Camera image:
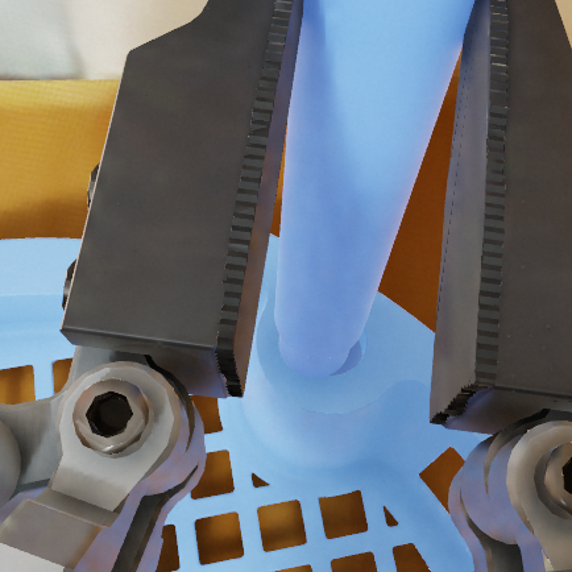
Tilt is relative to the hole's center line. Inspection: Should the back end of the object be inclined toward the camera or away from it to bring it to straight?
The back end should be inclined 3° toward the camera.

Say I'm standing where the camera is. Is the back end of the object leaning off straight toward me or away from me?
Away

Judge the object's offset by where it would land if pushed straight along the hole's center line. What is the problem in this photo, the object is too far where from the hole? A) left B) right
A

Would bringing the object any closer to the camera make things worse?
Yes

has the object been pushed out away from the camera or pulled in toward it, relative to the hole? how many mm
pulled in toward the camera, 3.5 mm
